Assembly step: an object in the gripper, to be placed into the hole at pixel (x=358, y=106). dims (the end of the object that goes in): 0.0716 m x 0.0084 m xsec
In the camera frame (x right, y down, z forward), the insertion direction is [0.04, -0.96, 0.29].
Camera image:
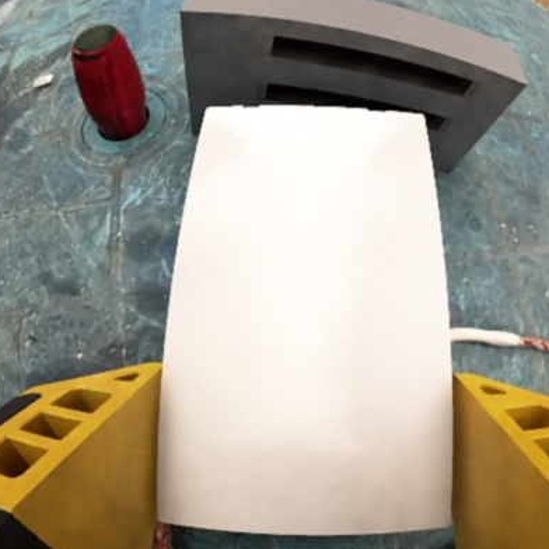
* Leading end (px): [314, 112]
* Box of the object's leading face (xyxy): [206, 106, 423, 126]
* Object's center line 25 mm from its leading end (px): [312, 173]
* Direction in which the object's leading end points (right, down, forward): [0.02, -0.95, 0.31]
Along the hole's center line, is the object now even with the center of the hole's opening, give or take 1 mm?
No
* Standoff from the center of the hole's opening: 20.3 mm
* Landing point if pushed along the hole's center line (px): [317, 73]
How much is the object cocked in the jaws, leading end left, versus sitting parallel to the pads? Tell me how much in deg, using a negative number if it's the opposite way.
0.6
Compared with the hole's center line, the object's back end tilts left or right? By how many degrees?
Right, 1.4°
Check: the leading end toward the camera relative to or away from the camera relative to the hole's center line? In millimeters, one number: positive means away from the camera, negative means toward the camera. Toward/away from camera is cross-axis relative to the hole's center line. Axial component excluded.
-17.3
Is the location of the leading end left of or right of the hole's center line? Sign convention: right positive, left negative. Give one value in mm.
-15.6
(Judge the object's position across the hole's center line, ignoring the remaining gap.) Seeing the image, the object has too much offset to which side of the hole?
The left
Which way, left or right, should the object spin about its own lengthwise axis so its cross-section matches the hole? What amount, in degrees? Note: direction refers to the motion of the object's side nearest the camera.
Right, 9.7°
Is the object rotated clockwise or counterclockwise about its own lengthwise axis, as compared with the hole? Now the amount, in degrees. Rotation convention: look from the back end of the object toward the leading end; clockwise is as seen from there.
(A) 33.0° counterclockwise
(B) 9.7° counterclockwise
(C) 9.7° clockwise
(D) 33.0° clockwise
B
